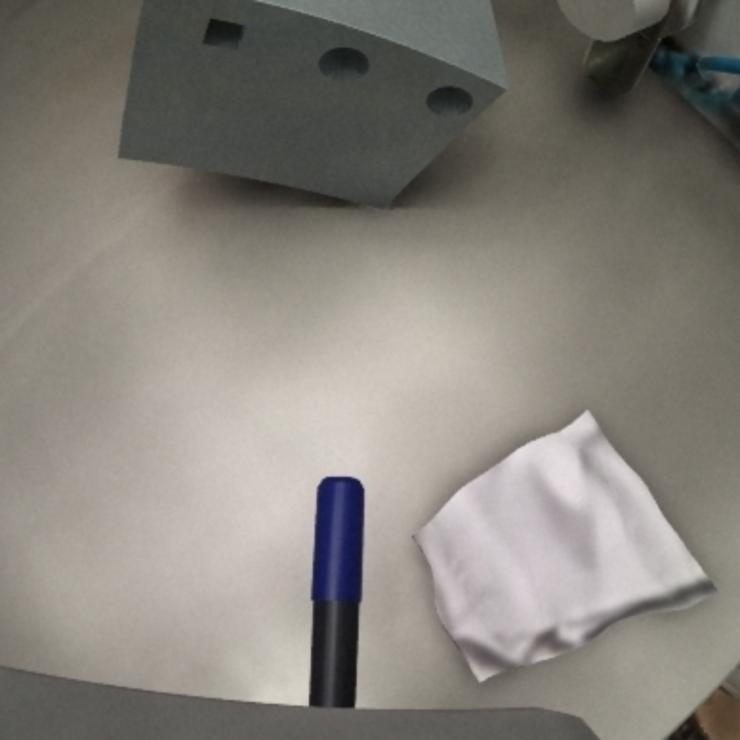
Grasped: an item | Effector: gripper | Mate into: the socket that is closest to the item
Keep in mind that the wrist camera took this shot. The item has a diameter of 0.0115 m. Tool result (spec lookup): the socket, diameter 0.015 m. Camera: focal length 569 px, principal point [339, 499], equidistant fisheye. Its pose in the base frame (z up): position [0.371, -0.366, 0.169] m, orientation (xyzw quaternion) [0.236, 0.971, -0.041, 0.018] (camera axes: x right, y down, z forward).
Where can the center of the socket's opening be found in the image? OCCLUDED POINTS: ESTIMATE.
[344, 64]
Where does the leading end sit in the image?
[341, 480]
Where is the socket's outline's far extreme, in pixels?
[343, 81]
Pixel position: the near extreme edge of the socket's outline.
[344, 47]
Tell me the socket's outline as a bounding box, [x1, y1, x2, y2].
[318, 47, 369, 81]
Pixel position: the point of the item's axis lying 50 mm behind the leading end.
[332, 696]
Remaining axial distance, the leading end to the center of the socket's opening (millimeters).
124.8 mm
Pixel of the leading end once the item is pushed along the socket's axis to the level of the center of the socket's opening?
[351, 79]
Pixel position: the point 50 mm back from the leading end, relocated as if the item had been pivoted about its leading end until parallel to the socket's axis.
[336, 691]
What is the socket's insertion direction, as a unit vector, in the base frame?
[-0.48, -0.88, 0.00]
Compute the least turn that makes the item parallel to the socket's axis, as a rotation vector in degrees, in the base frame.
[-6, 4, 0]
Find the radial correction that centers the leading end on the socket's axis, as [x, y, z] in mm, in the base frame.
[1.6, -0.9, 6.9]
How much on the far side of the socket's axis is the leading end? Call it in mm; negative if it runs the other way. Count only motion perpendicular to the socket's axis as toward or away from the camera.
+6.8
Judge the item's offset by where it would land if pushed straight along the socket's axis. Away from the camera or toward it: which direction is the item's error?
Away from the camera.
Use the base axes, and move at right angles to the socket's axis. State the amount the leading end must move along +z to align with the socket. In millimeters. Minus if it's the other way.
+6.9
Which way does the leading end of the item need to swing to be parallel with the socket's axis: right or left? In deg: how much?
left, 1°
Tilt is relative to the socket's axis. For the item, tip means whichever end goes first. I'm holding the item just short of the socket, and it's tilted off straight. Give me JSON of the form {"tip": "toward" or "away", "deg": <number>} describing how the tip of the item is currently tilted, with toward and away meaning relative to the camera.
{"tip": "away", "deg": 7}
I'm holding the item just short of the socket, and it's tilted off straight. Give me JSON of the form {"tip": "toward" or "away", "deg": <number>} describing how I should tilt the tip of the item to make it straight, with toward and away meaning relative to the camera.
{"tip": "toward", "deg": 7}
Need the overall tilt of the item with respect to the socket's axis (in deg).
7°
